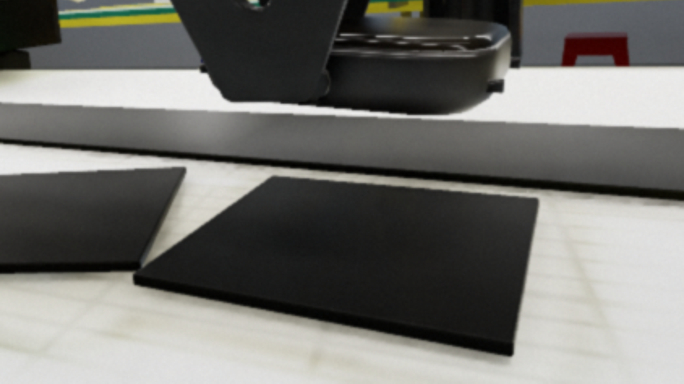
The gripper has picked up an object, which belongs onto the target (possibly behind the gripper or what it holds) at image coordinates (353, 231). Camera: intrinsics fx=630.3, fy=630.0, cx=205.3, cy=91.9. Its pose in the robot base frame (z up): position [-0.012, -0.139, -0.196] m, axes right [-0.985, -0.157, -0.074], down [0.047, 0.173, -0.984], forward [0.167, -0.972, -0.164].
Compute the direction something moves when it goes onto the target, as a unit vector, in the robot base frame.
[0.00, 0.00, -1.00]

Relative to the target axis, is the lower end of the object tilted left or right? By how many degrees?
left, 3 degrees

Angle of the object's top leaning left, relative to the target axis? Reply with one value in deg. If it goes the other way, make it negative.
-3

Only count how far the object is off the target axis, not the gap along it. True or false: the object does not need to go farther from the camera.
True

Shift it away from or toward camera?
Toward

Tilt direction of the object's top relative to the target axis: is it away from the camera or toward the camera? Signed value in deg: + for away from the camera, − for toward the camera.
-1

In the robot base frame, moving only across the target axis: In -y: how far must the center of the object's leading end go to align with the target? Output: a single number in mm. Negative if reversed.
-13.9

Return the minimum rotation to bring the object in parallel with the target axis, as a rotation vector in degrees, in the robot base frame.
[1, 3, 0]

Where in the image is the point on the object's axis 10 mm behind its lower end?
(357, 38)

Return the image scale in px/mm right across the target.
6.1

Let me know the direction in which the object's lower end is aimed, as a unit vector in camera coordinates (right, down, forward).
[0.03, 0.98, 0.19]

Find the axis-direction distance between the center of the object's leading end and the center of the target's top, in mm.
21.1 mm

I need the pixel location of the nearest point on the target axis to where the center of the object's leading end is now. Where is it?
(348, 108)

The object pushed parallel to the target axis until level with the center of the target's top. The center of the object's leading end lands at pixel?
(360, 203)
